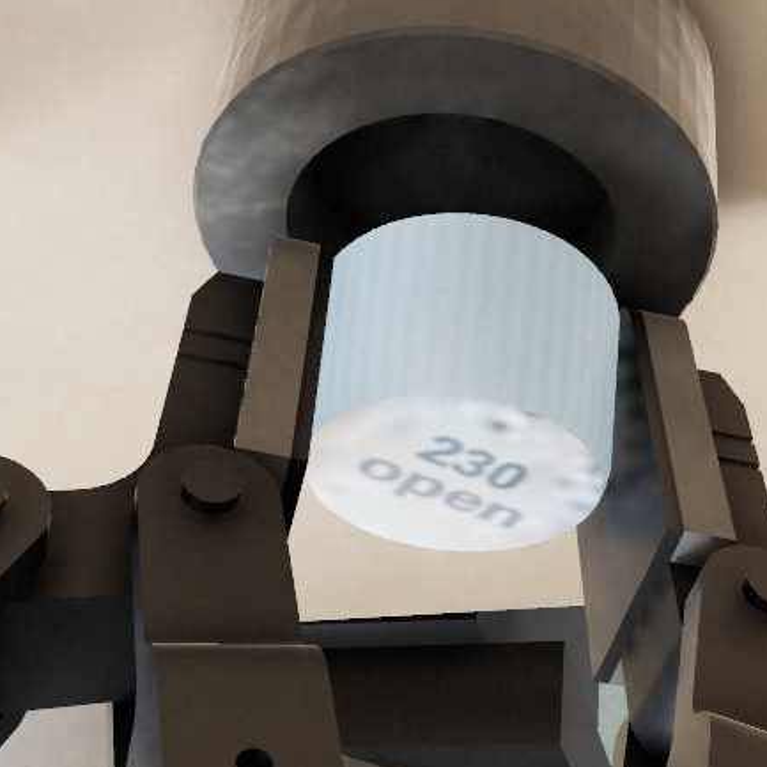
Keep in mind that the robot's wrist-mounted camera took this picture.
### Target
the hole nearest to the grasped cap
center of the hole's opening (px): [451, 238]
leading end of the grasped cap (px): [466, 309]
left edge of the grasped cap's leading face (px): [316, 295]
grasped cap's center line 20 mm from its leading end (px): [453, 461]
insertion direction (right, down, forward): [0.10, -0.79, 0.60]
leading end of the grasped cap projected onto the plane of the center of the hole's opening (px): [468, 289]
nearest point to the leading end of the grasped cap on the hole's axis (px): [448, 259]
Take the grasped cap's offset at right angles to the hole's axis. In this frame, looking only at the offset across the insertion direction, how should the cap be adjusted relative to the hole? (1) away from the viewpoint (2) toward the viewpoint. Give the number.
2
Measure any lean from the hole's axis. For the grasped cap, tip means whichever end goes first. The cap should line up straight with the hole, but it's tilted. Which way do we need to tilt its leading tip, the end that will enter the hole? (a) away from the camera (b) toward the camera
a
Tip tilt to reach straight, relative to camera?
3° away from the camera.
